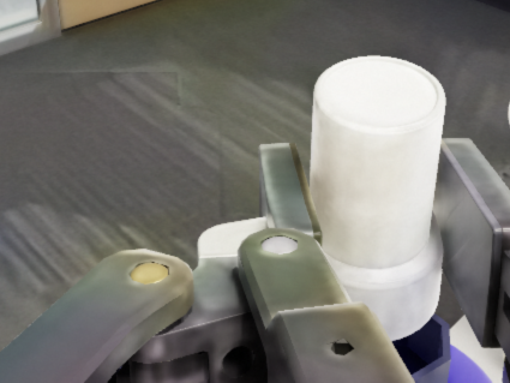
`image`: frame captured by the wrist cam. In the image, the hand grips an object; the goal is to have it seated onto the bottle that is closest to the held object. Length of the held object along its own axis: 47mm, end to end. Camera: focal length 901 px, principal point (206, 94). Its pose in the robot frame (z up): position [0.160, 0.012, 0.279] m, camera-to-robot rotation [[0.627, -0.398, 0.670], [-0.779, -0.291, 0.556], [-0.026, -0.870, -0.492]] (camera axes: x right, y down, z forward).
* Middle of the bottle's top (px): (390, 334)
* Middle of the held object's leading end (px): (362, 284)
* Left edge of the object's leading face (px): (289, 274)
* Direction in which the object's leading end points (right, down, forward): [0.04, 0.80, 0.59]
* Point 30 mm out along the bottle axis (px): (403, 205)
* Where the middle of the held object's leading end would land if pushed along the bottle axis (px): (361, 301)
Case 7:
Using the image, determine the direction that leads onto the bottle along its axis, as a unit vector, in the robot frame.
[0.00, 0.00, -1.00]
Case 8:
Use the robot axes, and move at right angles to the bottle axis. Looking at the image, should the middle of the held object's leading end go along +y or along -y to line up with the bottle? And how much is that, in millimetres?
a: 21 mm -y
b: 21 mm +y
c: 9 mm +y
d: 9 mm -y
d
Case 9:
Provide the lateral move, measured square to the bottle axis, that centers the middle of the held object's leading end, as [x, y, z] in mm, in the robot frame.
[-4.5, -8.9, 0.0]
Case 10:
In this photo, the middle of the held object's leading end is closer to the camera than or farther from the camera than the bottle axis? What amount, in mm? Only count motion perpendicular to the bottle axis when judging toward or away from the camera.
Farther, 8 mm
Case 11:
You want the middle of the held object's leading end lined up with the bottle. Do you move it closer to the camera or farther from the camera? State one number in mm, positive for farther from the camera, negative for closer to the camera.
-8
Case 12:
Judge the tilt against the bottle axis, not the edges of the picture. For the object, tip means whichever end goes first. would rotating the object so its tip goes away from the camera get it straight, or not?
no
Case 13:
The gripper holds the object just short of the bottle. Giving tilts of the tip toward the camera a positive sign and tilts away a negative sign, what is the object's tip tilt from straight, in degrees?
-6.9°
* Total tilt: 6.9 degrees
